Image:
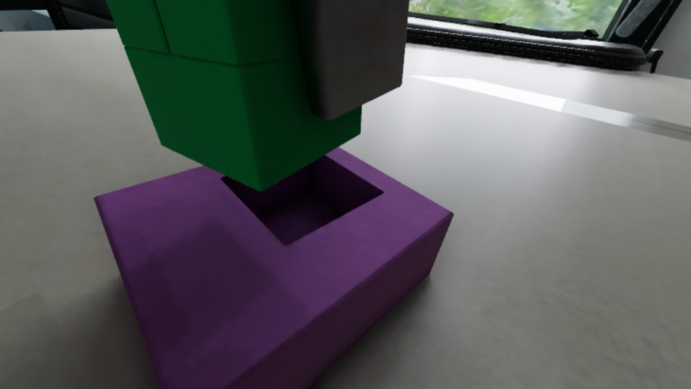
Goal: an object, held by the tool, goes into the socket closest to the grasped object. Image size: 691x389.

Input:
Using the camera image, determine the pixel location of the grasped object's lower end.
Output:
[266, 139]

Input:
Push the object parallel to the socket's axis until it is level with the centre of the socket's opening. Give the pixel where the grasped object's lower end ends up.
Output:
[272, 197]

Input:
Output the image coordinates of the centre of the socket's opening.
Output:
[302, 185]

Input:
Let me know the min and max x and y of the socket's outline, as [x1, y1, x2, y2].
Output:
[219, 147, 385, 246]

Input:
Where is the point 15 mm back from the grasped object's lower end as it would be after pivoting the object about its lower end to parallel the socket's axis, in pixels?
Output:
[260, 69]

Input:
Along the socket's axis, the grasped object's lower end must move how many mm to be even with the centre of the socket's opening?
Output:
17 mm

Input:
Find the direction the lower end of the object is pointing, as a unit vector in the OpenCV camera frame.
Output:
[-0.02, 0.83, 0.56]

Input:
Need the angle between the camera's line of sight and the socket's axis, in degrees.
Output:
55

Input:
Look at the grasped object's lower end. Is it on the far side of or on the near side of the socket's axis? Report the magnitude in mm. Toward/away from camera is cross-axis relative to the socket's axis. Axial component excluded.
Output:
5 mm to the near side

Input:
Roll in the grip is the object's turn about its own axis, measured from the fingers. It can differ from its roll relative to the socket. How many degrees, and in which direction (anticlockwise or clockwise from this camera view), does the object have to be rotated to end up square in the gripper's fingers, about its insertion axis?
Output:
14°, clockwise

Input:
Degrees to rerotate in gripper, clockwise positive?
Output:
+14°

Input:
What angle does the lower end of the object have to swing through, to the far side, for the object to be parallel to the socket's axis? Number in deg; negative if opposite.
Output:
3

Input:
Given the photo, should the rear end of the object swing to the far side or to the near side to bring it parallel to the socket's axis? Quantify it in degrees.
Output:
3° to the near side

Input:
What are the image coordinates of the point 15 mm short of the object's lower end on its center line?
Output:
[256, 68]

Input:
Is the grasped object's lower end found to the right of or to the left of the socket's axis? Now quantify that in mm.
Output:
8 mm left

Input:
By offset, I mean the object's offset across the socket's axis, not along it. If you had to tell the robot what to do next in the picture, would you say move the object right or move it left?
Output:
I'd say move it right.

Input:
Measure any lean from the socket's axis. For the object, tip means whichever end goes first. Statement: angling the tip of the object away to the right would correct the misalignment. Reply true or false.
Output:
false

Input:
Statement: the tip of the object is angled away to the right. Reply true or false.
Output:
true

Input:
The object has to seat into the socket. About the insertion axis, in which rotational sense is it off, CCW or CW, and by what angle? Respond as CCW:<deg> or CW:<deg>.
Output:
CCW:13

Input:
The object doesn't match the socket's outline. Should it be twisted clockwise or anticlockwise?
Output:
clockwise
